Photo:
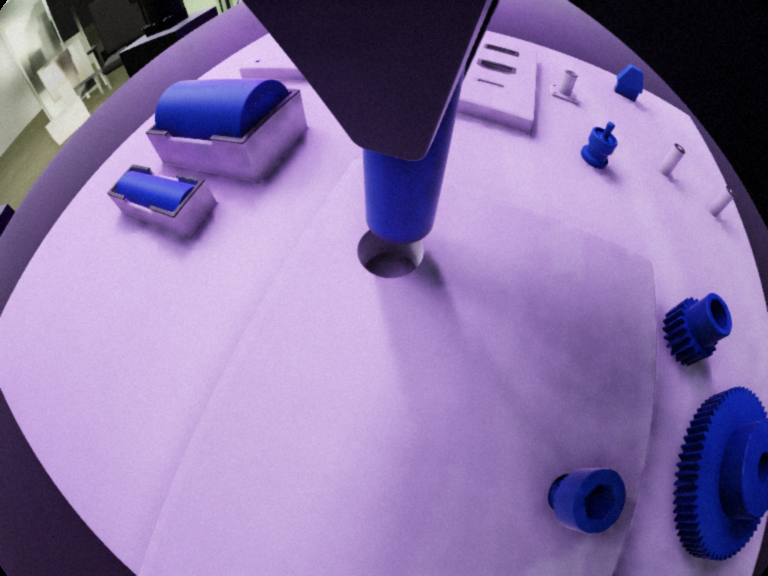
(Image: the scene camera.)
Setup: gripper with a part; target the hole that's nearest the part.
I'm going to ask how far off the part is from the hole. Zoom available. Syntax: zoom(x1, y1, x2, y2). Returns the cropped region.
zoom(310, 140, 500, 330)
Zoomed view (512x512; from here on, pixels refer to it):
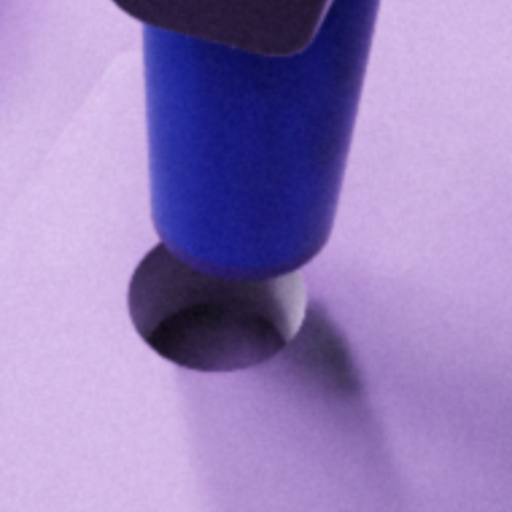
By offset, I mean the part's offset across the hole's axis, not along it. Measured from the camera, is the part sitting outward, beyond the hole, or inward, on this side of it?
Outward
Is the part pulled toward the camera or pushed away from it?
pushed
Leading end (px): [242, 209]
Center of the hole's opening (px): [216, 294]
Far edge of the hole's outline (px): [219, 226]
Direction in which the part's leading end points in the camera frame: [-0.01, 0.47, 0.88]
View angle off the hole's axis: 35 degrees
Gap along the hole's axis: 10 mm
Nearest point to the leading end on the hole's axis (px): [217, 227]
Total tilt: 1 degree
